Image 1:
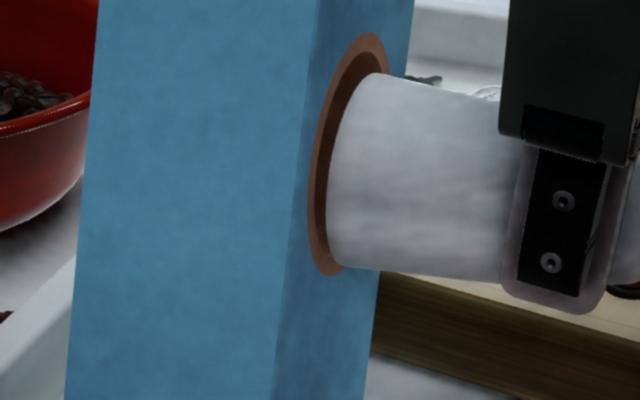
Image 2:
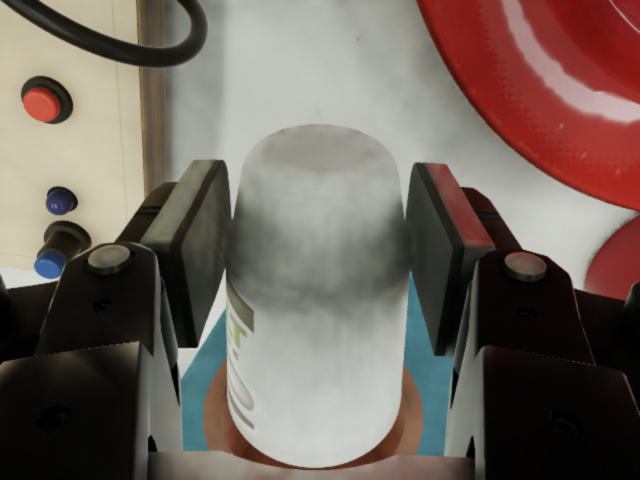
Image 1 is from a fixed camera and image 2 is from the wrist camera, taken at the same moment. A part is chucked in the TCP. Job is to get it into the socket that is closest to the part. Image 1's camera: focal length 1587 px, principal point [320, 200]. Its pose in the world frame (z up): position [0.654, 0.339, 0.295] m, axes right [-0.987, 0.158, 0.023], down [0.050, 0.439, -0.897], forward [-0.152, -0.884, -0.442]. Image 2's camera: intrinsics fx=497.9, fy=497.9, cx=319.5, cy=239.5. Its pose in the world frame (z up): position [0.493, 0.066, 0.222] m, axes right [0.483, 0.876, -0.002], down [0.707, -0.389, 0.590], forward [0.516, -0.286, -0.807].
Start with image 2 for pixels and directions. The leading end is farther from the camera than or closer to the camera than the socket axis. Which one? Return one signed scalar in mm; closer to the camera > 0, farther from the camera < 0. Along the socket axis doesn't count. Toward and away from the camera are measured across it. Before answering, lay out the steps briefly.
Image 2: leading end at [314, 386], socket at [313, 401]
Image 1: leading end at [359, 169], socket at [351, 154]
Let g be the gap along the axis, d the offset away from image 2's camera, and s the offset to the right in image 2
s ≈ 0.2 mm
In image 2 it looks 3.9 mm out along the axis: 0.59 g + 0.81 d = 3.9
In image 1 it looks 2.4 mm out along the axis: 0.96 g + 0.13 d - 0.27 s = 2.4
Solving: g = 2.1 mm, d = 3.3 mm
Final answer: -3.3

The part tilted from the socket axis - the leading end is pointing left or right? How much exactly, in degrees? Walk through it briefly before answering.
Leading end at [314, 386]
50 mm back along its center line: [318, 234]
If it were straight, that would be at [316, 233]
The difference has a component of 1.8 px right
At about 4.85 px/mm, that's 1.8 / 4.85 = 0.4 mm
Its back end leans asin(0.4 / 50) = 0° that way
Final answer: 0°

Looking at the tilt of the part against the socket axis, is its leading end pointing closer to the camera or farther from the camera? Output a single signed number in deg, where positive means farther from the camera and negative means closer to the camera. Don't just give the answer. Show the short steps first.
Leading end at [314, 386]
50 mm back along its center line: [318, 234]
If it were straight, that would be at [316, 233]
The difference has a component of 1.3 px closer to the camera
At about 2.81 px/mm, that's 1.3 / 2.81 = 0.5 mm
Its back end leans asin(0.5 / 50) = 1° that way, so its leading end points farther from the camera
Final answer: 1
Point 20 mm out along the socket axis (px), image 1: [434, 169]
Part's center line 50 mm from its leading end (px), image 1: [571, 206]
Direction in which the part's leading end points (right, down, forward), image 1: [-0.93, -0.17, 0.32]
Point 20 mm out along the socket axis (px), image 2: [314, 350]
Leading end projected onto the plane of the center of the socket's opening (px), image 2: [314, 391]
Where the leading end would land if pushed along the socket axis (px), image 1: [350, 167]

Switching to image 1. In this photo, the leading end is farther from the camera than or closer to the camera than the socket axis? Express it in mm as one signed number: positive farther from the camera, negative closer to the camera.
1.3
